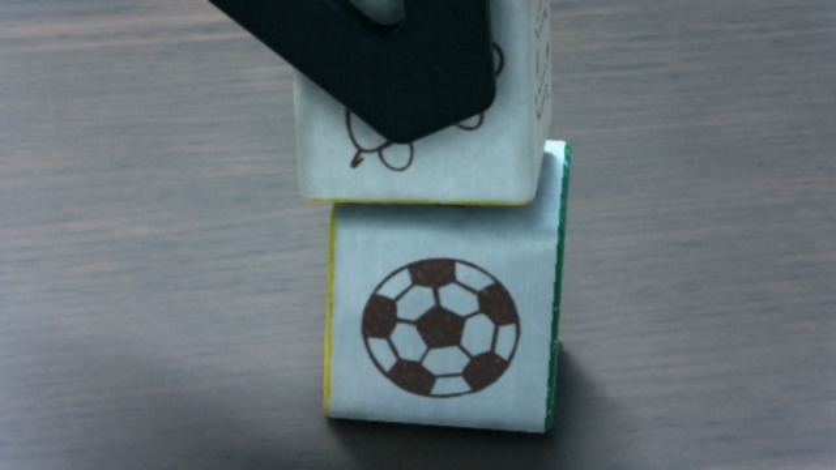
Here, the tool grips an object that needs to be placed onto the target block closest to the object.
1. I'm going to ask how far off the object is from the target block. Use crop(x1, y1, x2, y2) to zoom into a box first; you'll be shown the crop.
crop(50, 0, 520, 470)
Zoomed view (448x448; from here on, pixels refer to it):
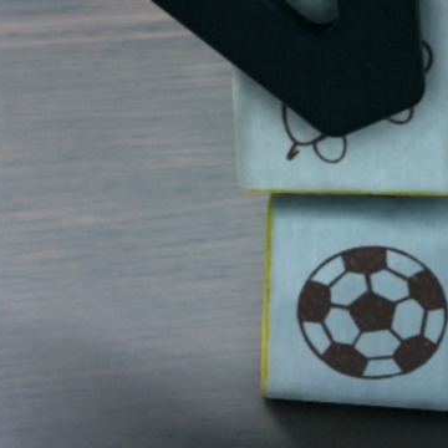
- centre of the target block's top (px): (385, 166)
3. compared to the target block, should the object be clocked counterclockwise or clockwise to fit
counterclockwise
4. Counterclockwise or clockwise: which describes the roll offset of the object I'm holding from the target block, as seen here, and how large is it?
Clockwise, 3°.
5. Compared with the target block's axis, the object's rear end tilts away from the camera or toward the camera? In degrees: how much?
away, 1 deg
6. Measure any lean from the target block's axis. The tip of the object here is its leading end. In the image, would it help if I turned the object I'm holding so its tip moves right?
No
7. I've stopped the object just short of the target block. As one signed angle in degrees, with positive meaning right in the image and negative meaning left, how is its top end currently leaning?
-4°
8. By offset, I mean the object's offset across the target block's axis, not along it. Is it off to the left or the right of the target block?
left
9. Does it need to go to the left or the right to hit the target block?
right
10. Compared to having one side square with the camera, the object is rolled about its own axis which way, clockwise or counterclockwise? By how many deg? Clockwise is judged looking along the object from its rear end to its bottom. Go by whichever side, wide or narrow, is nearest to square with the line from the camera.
clockwise, 8 deg
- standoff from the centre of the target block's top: 2.8 mm
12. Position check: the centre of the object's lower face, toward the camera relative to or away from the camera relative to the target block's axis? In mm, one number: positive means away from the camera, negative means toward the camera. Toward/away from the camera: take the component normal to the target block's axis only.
-1.6
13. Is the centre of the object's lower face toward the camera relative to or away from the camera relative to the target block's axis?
toward
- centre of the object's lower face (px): (361, 152)
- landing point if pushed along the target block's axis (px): (360, 170)
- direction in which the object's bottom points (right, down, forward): [0.04, 0.91, 0.42]
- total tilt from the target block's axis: 5 deg
